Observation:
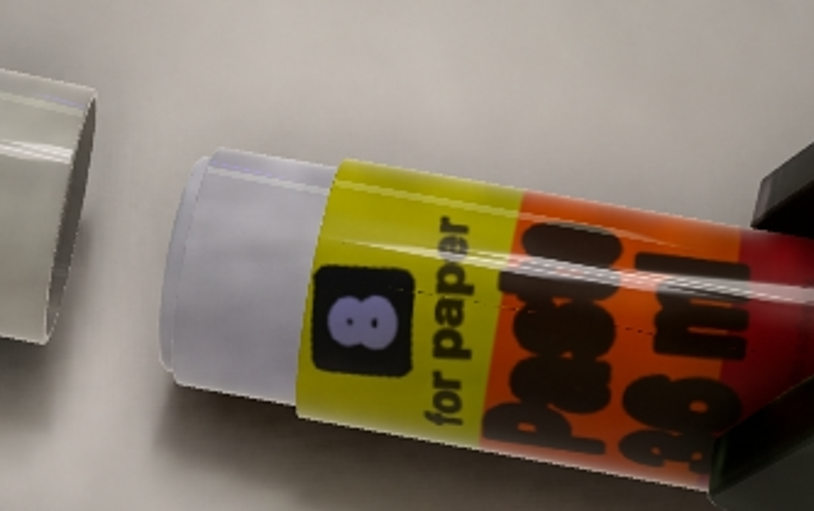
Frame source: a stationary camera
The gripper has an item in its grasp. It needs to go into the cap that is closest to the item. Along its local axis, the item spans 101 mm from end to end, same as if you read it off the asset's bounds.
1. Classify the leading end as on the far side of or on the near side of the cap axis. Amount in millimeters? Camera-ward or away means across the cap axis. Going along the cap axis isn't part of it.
Hard to tell from this view: somewhere between 8.0 mm to the near side and 8.0 mm to the far side. A closer look or another angle would help.
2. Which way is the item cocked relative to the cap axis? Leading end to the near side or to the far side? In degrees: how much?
far side, 7 degrees
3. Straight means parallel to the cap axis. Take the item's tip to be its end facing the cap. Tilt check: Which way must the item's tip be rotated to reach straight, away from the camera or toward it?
The tip must be rotated 7° toward the camera.
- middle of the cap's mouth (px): [71, 216]
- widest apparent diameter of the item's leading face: 218 px
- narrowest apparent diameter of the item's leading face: 34 px
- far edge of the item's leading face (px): [198, 265]
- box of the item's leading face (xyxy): [156, 155, 207, 370]
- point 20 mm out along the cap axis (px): [248, 252]
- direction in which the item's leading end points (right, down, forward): [-0.98, -0.17, 0.08]
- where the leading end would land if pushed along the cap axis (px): [67, 239]
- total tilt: 7 degrees
